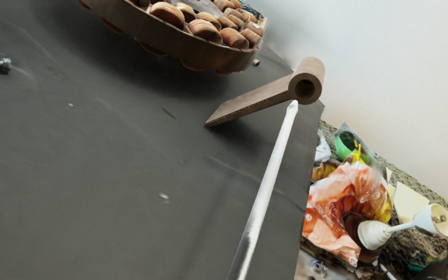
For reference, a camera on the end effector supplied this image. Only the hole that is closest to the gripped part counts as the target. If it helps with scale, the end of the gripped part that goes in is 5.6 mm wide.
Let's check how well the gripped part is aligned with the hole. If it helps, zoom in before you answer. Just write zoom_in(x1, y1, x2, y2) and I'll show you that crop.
zoom_in(250, 40, 350, 140)
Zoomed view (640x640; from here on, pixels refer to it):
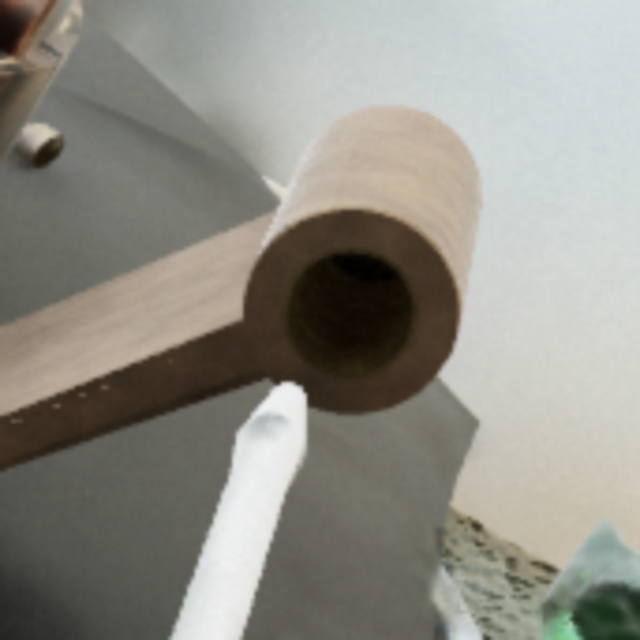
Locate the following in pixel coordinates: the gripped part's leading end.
[288, 400]
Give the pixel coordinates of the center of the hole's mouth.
[350, 313]
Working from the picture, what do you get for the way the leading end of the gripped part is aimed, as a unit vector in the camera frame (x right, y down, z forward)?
[0.26, -0.41, 0.88]
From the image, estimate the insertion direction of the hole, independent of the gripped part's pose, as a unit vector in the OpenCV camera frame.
[0.26, -0.39, 0.88]
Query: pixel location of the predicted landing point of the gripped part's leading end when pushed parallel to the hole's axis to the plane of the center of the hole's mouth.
[298, 370]
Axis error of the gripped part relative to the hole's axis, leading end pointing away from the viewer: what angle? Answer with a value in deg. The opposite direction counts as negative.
-1
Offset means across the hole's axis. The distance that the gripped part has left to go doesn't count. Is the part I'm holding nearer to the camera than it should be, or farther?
It's farther than it should be.
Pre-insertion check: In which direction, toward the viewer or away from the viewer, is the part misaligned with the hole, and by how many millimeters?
Away from the viewer, 6.2 mm
